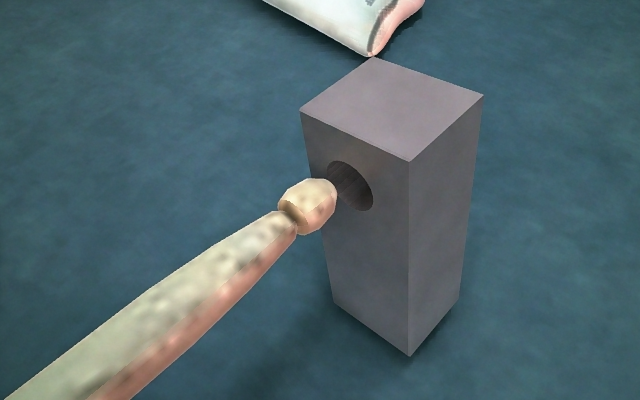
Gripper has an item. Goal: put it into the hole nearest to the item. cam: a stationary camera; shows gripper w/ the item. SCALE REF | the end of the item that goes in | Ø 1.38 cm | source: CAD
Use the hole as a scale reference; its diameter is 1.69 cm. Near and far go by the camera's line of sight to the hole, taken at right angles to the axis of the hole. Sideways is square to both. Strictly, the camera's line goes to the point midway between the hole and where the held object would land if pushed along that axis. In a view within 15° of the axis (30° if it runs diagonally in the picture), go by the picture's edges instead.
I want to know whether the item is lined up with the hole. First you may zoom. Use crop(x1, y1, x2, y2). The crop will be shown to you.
crop(180, 100, 400, 320)
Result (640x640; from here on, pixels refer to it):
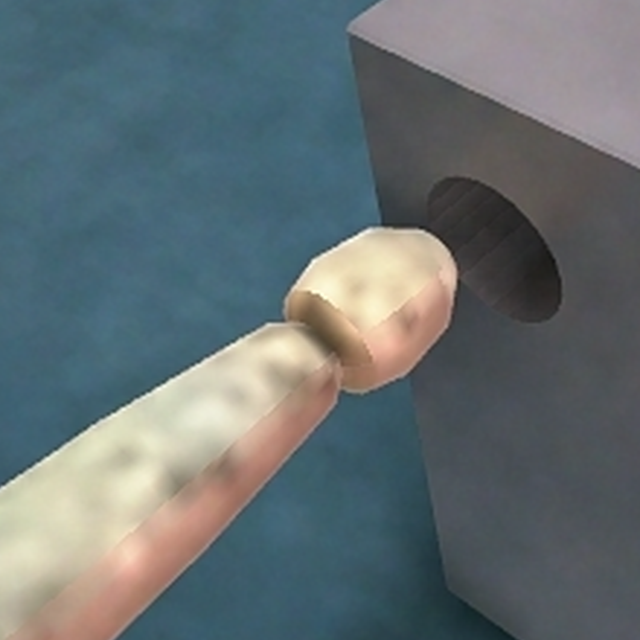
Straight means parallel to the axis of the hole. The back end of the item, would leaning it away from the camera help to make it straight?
Yes
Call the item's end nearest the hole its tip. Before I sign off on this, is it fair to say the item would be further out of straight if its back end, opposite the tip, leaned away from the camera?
No
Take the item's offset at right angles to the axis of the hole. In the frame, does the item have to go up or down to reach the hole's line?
It has to go down in the frame.
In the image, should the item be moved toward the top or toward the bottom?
Bottom
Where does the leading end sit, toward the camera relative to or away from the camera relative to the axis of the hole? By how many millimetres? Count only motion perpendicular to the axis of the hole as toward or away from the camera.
away, 5.1 mm
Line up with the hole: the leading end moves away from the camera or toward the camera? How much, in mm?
toward, 5.1 mm
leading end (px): [441, 250]
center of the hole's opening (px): [492, 251]
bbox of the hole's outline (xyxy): [426, 175, 562, 323]
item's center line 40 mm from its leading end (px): [131, 502]
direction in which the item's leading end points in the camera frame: [0.66, -0.54, 0.51]
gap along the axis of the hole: 1.4 mm
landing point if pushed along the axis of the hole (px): [450, 242]
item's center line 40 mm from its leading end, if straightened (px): [129, 513]
